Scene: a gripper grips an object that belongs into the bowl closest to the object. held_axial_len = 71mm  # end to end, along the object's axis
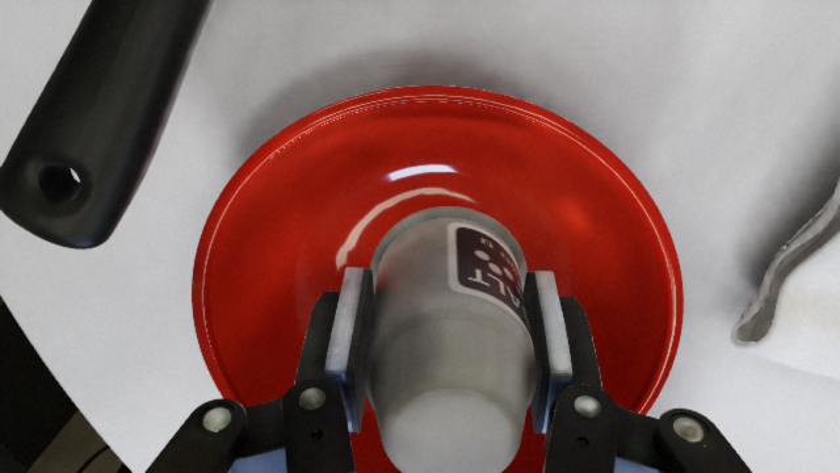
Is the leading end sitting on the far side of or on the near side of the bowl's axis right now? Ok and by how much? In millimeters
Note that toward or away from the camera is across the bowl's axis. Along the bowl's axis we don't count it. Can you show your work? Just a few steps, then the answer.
Leading end at [447, 277], bowl at [433, 331]
Gap along the axis ≈ 11.0 mm
Pushed straight in, it lands at [448, 261]
Its miss has a component of 71.2 px to the near side
Scale that way ≈ 2.71 px/mm
Offset = 71.2 / 2.71 = 26.3 mm
Answer: near side, 26.3 mm
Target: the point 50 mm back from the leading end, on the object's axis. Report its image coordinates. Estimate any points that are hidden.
[450, 377]
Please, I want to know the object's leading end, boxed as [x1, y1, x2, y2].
[370, 204, 525, 343]
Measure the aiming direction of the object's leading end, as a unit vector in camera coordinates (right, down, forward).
[0.03, -0.40, 0.92]
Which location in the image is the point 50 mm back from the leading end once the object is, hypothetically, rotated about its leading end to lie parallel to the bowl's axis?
[447, 378]
